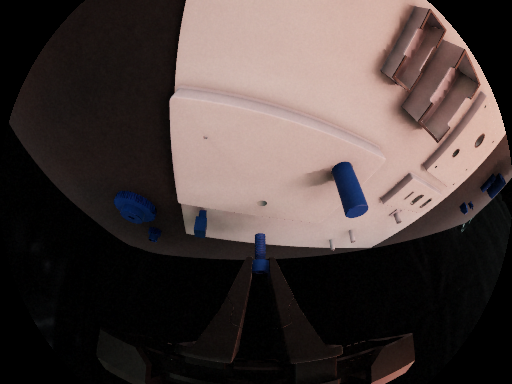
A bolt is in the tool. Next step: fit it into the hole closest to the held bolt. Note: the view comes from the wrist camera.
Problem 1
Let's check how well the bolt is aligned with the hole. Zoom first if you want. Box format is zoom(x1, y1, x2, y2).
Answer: zoom(200, 180, 300, 280)
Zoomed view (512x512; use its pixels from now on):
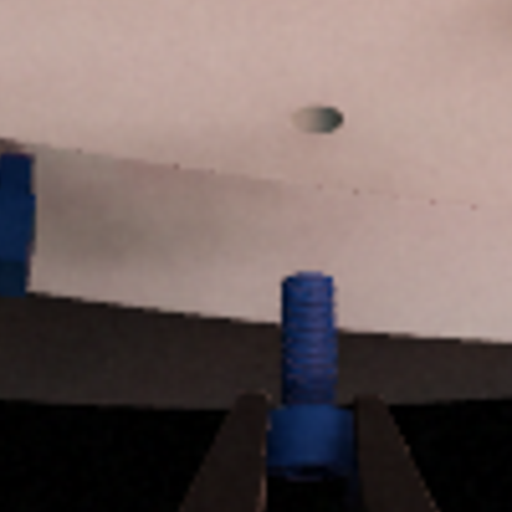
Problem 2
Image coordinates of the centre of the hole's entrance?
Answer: x=316, y=120
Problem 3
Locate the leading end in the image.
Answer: x=308, y=282
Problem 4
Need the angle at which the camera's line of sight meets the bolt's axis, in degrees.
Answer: 67 degrees
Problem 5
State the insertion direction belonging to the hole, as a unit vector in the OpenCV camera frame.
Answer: [0.01, -0.80, 0.60]
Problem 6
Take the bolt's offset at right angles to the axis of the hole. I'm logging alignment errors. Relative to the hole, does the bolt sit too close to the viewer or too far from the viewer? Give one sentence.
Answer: It sits too close to the viewer.
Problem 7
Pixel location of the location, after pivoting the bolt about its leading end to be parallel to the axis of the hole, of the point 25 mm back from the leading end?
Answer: x=309, y=448
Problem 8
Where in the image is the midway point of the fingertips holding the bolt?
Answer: x=315, y=400
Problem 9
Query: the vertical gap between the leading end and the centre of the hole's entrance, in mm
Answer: 32 mm
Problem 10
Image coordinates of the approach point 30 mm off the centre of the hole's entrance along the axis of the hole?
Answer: x=318, y=283
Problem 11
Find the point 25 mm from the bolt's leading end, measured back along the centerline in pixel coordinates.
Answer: x=308, y=448
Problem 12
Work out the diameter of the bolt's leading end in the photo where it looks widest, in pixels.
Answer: 55 px
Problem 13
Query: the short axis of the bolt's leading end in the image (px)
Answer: 21 px
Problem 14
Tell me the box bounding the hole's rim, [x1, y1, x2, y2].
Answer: [290, 106, 342, 134]
